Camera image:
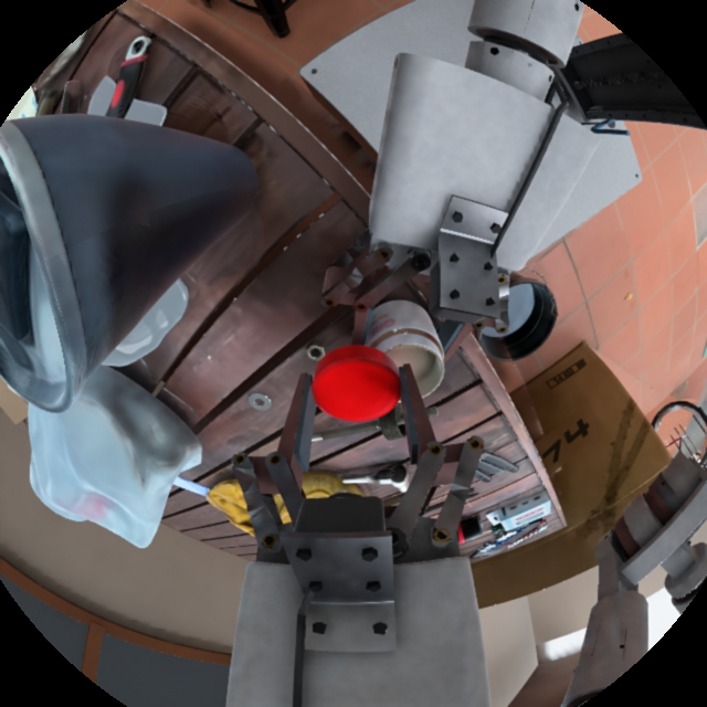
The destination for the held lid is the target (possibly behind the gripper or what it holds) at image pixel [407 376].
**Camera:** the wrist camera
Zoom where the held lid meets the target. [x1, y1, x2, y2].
[190, 220, 500, 530]
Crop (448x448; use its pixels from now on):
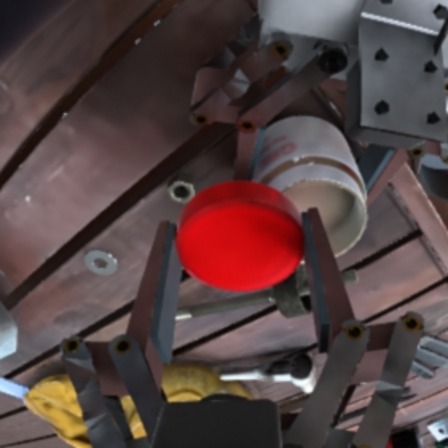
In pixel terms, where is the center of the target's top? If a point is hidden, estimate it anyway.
(313,225)
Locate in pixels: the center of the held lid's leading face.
(240,231)
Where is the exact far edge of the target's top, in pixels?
(314,263)
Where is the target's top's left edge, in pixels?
(258,231)
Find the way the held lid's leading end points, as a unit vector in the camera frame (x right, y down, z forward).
[0.00, -0.61, 0.79]
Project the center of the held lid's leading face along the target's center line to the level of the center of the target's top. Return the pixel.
(240,226)
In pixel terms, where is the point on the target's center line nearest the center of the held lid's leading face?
(314,230)
